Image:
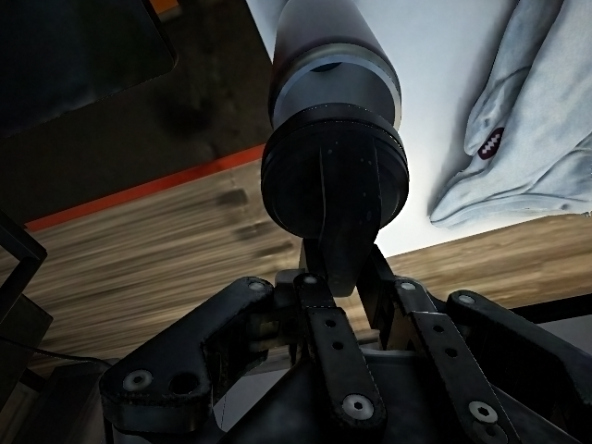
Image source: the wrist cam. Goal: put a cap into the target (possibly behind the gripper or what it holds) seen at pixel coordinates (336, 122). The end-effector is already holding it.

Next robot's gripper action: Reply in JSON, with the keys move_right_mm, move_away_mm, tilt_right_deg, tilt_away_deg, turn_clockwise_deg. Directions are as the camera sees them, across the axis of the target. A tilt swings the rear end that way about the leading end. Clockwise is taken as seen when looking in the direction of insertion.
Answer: {"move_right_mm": 6.3, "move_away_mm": -6.3, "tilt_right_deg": 3, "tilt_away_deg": -10, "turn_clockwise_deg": 0}
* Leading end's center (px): (331, 156)
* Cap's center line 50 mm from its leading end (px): (336, 225)
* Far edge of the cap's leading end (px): (339, 198)
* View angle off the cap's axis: 41°
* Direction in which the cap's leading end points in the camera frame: [0.01, -0.77, 0.64]
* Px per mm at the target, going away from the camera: 1.5
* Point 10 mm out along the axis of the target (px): (338, 129)
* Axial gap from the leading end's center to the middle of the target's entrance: 28.1 mm
